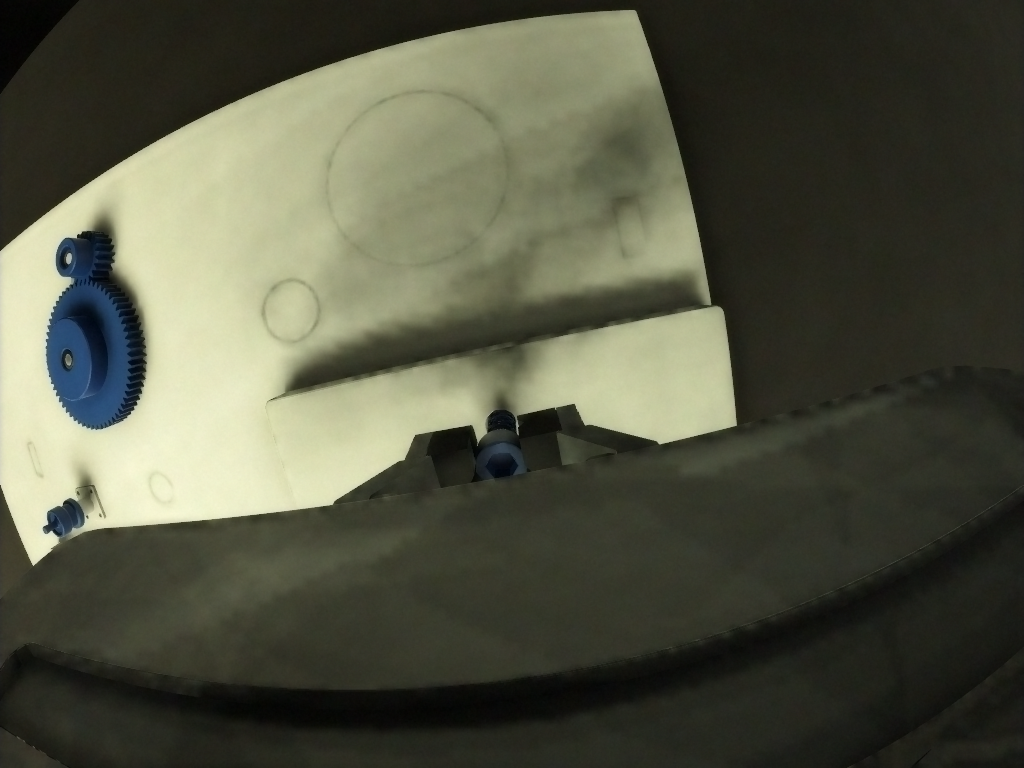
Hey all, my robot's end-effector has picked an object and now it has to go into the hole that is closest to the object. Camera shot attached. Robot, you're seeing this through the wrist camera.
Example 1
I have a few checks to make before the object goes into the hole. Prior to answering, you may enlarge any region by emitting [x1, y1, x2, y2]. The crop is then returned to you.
[460, 360, 570, 470]
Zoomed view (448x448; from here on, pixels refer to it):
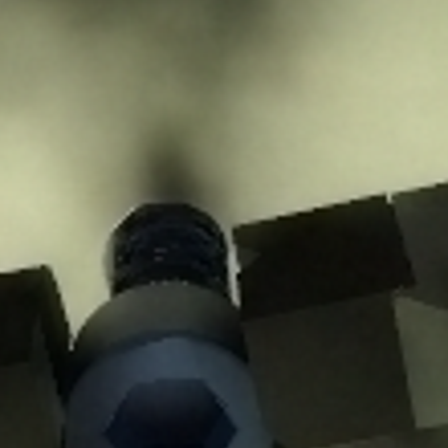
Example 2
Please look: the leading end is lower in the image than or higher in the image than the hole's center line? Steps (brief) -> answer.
Leading end at x=170, y=252, hole at x=166, y=263
Gap along the axis ≈ 3.6 mm
Pushed straight in, it lands at x=171, y=240
Its miss has a component of 22.9 px toward the top of the picture
Scale that way ≈ 13.13 px/mm
Offset = 22.9 / 13.13 = 1.7 mm
Answer: Higher
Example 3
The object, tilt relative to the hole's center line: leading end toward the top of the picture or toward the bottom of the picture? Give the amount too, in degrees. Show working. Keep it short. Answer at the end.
Leading end at x=170, y=252
20 mm back along its center line: x=167, y=372
If it were straight, that would be at x=170, y=335
The difference has a component of 38.2 px toward the bottom of the picture
At about 15.35 px/mm, that's 38.2 / 15.35 = 2.5 mm
Its back end leans asin(2.5 / 20) = 7° that way, so its leading end points toward the top of the picture
Answer: 7° up
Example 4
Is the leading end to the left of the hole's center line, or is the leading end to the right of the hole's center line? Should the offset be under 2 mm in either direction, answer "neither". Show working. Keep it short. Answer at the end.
Leading end at x=170, y=252, hole at x=166, y=263
Gap along the axis ≈ 3.6 mm
Pushed straight in, it lands at x=171, y=240
Its miss has a component of 4.4 px to the right
Scale that way ≈ 13.58 px/mm
Offset = 4.4 / 13.58 = 0.3 mm
Answer: neither
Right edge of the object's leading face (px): x=228, y=252
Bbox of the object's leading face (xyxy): [114, 199, 227, 304]
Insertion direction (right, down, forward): [-0.02, -0.18, 0.98]
